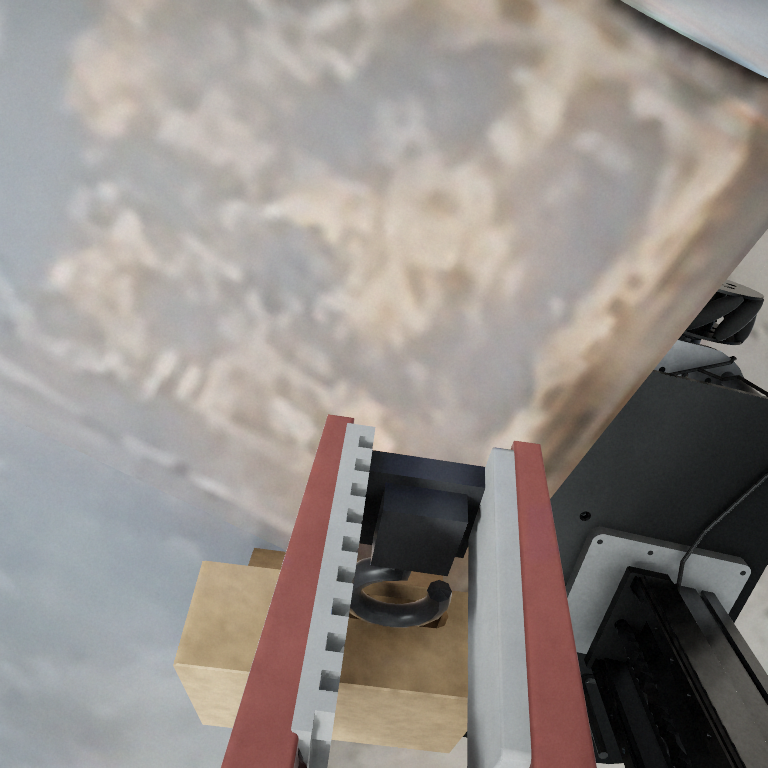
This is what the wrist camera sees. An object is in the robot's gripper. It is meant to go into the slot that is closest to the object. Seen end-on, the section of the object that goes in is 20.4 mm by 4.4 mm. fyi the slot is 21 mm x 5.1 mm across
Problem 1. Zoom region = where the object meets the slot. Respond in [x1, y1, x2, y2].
[260, 440, 540, 720]
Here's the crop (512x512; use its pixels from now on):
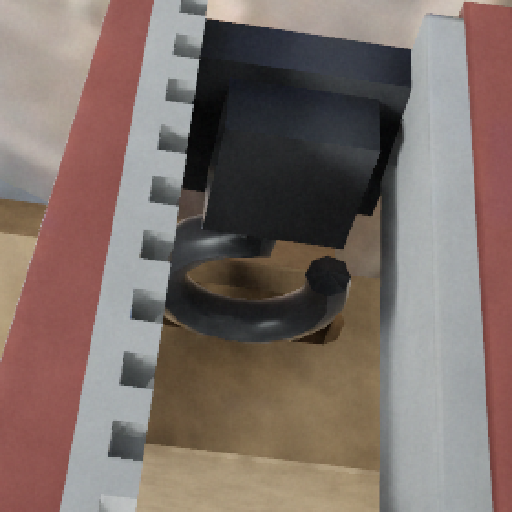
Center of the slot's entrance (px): (246,311)
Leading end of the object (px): (230,330)
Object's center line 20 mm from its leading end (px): (262,224)
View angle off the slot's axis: 21.6°
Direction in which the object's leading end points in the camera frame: [-0.14, 0.73, 0.67]
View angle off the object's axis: 28.8°
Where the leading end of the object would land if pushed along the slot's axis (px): (228,338)
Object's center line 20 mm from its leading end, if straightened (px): (251,250)
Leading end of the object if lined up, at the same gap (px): (248,303)

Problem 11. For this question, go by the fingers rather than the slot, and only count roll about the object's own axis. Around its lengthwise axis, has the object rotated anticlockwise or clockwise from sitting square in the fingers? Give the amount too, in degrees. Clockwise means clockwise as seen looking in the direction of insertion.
1.2° anticlockwise

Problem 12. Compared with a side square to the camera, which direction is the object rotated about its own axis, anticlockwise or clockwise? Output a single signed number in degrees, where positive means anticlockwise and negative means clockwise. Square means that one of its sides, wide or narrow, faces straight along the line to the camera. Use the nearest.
11.2

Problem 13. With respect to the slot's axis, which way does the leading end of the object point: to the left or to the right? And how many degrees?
0.8° left

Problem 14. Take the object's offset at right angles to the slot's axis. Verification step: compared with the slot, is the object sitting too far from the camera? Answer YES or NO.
NO

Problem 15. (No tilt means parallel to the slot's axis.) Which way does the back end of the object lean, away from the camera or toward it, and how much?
Away from the camera, 8.1 degrees.

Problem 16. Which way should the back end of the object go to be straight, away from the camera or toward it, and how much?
Toward the camera, 8.1 degrees.
